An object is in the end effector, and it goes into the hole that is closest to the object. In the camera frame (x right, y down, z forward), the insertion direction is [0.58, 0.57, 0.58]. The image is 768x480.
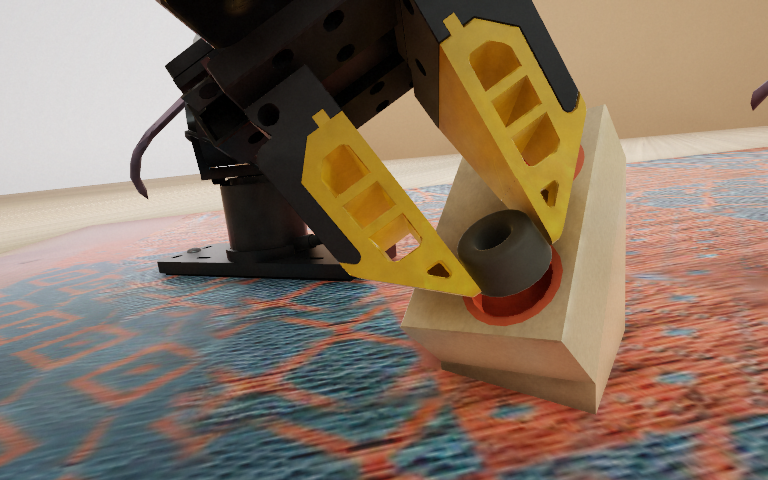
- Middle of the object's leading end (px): (511, 267)
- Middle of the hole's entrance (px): (509, 278)
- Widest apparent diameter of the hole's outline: 87 px
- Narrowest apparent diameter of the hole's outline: 67 px
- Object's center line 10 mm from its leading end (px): (497, 243)
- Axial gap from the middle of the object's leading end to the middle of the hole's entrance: 4.9 mm
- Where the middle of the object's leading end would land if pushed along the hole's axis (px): (517, 275)
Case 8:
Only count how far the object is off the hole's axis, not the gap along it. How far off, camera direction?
1.2 mm too close to the camera.
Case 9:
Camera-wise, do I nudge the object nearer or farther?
farther
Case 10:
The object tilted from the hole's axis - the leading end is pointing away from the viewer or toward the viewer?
Toward
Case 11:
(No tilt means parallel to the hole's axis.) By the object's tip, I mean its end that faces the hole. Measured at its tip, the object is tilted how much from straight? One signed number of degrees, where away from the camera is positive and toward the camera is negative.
-11°
